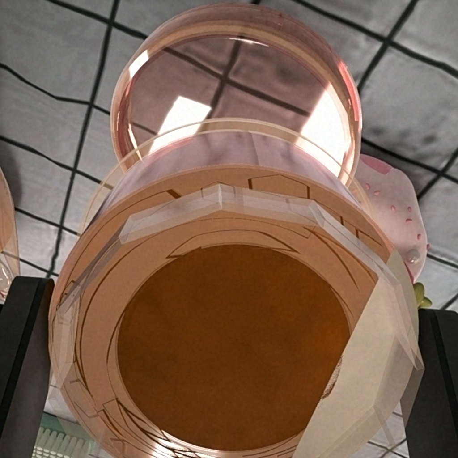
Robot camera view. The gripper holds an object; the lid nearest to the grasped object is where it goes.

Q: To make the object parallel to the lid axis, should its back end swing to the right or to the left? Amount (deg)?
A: 5.6° left
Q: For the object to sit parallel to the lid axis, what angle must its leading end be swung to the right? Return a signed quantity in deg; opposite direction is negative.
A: 5.6
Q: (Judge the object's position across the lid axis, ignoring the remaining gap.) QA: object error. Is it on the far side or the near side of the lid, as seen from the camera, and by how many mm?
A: Far side, 19.6 mm
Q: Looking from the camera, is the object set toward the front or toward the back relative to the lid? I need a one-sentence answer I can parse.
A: It is set toward the back.
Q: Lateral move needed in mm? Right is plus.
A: -9.5 mm
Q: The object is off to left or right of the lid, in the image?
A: Right
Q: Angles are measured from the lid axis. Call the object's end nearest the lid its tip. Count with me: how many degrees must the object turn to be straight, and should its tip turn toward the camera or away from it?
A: 24.3 degrees, toward the camera.
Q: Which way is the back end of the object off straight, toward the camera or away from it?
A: Toward the camera, by 24.3°.
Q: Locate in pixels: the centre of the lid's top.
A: (229, 150)
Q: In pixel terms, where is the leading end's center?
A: (229, 265)
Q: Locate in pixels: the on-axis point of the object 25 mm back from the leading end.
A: (231, 303)
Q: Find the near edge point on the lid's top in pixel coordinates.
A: (262, 30)
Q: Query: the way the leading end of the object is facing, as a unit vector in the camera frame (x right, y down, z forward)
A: [-0.02, -0.30, 0.95]
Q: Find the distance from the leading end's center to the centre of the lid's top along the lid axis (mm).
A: 26.3
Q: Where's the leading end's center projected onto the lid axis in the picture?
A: (211, 203)
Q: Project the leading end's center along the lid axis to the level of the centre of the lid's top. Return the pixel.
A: (244, 209)
